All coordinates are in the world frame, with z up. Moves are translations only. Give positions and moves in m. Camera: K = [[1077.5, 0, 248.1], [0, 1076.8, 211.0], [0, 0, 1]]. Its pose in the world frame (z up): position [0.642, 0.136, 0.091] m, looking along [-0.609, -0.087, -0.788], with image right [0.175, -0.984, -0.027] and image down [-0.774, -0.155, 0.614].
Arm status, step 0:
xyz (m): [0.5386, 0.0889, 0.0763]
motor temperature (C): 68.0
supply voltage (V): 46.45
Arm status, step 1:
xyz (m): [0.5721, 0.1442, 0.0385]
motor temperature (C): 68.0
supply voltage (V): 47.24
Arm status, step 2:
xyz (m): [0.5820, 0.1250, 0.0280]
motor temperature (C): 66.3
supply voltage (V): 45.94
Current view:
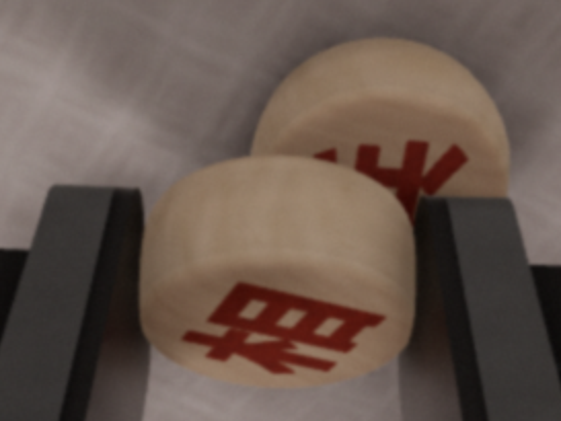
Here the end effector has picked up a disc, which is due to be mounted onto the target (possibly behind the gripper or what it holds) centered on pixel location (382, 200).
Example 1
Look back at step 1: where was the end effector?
[0.5721, 0.1442, 0.0385]
